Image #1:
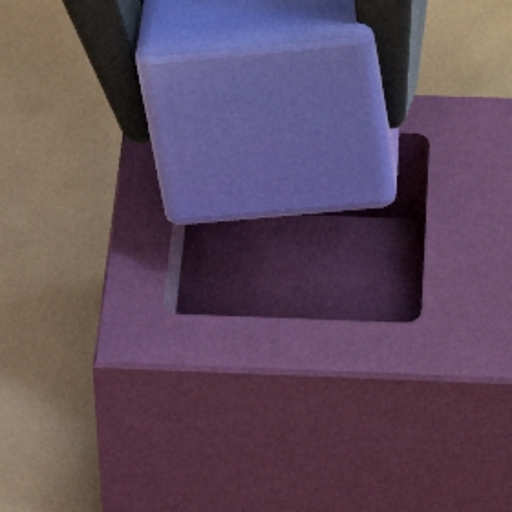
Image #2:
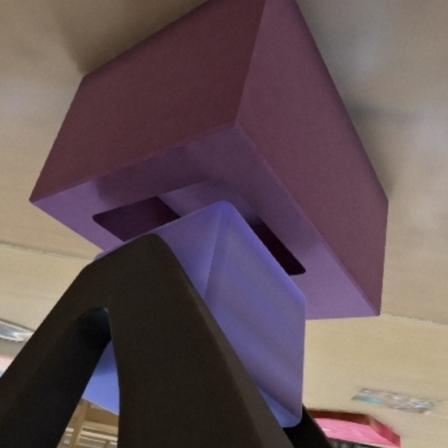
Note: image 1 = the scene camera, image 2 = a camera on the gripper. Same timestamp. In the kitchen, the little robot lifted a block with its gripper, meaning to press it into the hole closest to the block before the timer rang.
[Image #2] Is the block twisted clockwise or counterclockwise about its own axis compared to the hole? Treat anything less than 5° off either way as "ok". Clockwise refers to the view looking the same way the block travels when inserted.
ok

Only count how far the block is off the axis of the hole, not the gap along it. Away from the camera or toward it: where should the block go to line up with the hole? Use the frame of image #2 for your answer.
Away from it

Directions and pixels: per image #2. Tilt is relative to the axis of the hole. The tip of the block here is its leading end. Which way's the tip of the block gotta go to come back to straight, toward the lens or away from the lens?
Toward
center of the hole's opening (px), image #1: (298, 221)
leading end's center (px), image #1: (287, 151)
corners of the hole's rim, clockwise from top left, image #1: (183, 125), (430, 133), (420, 323), (162, 313)
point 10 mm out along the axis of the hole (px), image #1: (298, 165)
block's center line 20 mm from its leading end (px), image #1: (265, 17)
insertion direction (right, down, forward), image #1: [0.07, 0.67, 0.74]
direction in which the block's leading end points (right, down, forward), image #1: [0.19, 0.78, 0.59]
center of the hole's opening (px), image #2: (201, 245)
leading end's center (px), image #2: (204, 274)
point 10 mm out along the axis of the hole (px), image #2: (190, 289)
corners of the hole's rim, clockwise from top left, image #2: (87, 216), (222, 175), (309, 273), (188, 287)
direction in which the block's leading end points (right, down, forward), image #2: [0.12, -0.83, 0.54]
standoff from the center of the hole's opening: 8.1 mm
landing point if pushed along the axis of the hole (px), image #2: (212, 238)
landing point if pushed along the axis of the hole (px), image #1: (287, 197)
